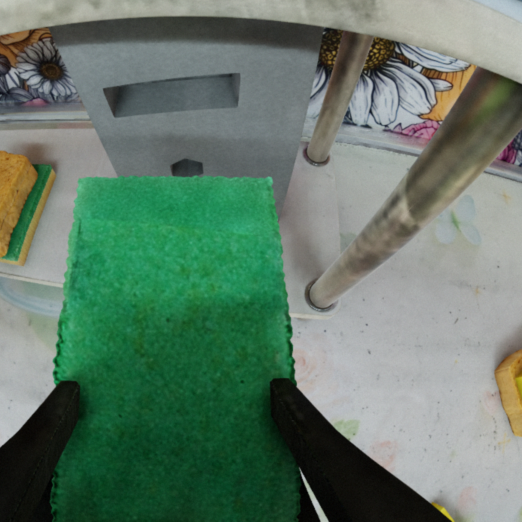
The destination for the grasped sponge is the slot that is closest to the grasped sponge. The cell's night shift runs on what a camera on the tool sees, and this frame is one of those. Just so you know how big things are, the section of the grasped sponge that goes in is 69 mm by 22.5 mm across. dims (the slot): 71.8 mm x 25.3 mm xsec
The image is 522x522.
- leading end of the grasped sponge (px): [174, 191]
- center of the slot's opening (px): [173, 96]
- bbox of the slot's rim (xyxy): [102, 72, 240, 120]
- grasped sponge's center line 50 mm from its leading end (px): [173, 326]
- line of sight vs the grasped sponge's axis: 55.9 deg
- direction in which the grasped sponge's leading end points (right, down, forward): [0.00, -0.89, 0.46]
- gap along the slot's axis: 72.1 mm
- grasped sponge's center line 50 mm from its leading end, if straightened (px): [176, 327]
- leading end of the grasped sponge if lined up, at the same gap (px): [175, 215]
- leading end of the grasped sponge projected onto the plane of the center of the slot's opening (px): [172, 70]

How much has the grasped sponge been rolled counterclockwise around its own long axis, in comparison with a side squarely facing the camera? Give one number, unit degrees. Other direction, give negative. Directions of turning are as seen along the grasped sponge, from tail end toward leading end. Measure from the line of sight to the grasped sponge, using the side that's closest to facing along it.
0.5

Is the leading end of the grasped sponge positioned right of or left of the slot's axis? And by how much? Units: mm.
left, 0.1 mm

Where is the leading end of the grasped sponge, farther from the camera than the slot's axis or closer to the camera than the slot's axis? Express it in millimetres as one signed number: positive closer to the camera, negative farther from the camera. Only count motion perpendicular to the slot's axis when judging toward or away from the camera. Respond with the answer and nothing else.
18.4

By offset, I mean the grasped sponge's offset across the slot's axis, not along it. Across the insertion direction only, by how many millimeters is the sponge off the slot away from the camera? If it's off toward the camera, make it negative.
-18.4 mm

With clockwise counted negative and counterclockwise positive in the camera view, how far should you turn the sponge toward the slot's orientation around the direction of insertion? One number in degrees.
+7.4°

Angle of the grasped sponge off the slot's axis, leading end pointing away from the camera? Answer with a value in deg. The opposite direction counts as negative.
2.0

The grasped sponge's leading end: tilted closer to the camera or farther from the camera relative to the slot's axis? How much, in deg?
farther, 2.0 deg

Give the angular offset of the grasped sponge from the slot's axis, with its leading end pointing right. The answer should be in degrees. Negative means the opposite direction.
1.0
